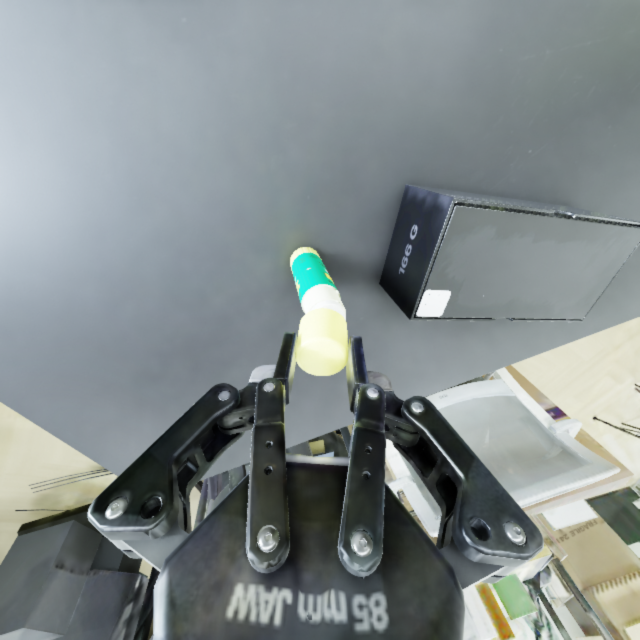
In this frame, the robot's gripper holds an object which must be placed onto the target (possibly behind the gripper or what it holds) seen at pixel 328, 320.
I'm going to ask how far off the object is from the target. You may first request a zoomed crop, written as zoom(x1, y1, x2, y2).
zoom(260, 280, 360, 380)
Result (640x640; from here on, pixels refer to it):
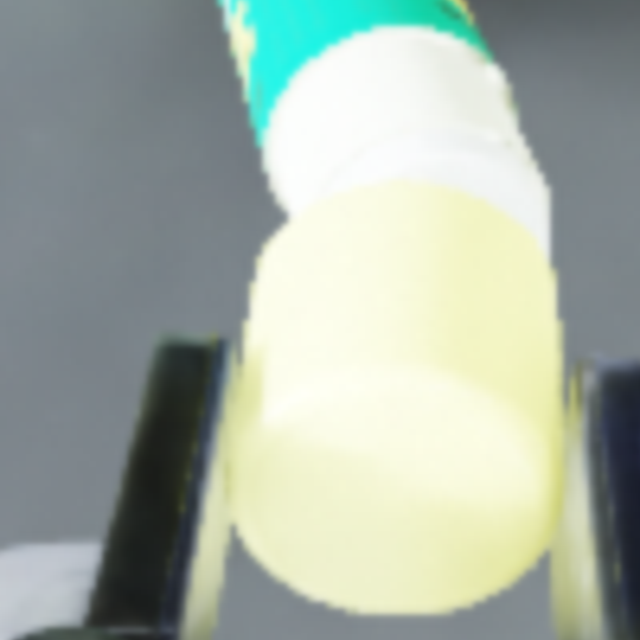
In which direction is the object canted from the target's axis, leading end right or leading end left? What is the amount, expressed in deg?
right, 13.9°
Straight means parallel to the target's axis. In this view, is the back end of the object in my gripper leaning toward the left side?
Yes
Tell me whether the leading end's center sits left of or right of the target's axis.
left
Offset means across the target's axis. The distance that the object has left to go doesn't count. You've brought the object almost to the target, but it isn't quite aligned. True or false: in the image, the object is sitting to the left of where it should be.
True
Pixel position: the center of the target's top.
(438, 258)
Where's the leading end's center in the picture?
(405, 303)
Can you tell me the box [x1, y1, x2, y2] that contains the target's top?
[319, 154, 554, 356]
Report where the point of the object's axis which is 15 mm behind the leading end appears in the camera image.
(399, 401)
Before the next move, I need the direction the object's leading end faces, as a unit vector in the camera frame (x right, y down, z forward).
[0.04, -0.60, 0.80]
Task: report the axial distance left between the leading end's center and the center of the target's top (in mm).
5.2 mm
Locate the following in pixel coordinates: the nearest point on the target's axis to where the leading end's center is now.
(449, 285)
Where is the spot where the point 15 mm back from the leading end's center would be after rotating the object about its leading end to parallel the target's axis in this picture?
(436, 390)
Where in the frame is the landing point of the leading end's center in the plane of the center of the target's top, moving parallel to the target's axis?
(395, 276)
